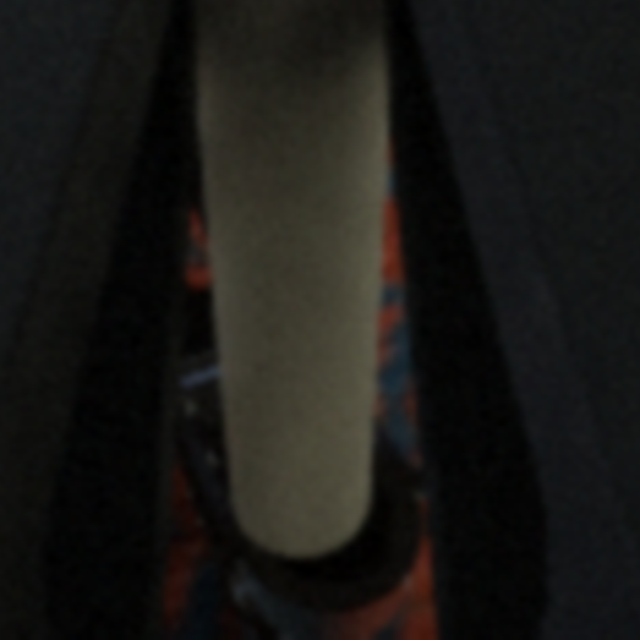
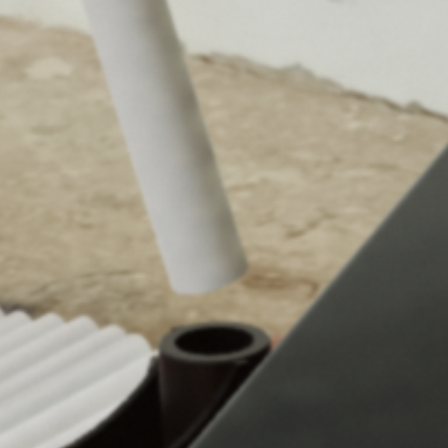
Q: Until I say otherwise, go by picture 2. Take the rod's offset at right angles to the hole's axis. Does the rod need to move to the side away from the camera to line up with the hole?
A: Yes

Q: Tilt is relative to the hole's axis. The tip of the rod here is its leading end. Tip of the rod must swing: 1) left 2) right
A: 1

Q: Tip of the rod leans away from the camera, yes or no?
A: Yes
